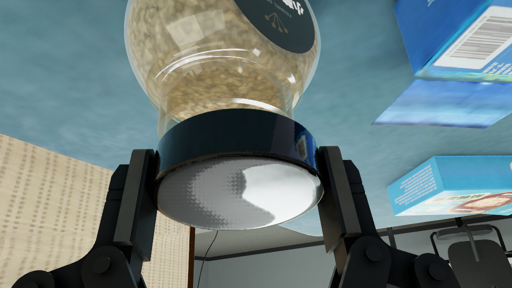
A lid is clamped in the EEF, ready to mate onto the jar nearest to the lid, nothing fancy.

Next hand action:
Tilt the lid's rear end 9° farther from the camera, pivoting on its leading end. Move the lid 4 mm left and 5 mm farther from the camera. Then push it straight on.
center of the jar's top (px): (227, 136)
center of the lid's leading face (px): (238, 160)
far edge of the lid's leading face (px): (238, 195)
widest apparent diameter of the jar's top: 137 px
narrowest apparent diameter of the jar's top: 64 px
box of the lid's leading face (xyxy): [155, 107, 317, 195]
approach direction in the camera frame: [-0.06, -0.90, 0.44]
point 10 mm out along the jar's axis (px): (228, 156)
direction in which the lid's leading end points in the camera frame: [-0.06, -0.81, 0.58]
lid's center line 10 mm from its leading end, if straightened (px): (238, 183)
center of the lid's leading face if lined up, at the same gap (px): (228, 165)
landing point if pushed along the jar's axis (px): (237, 130)
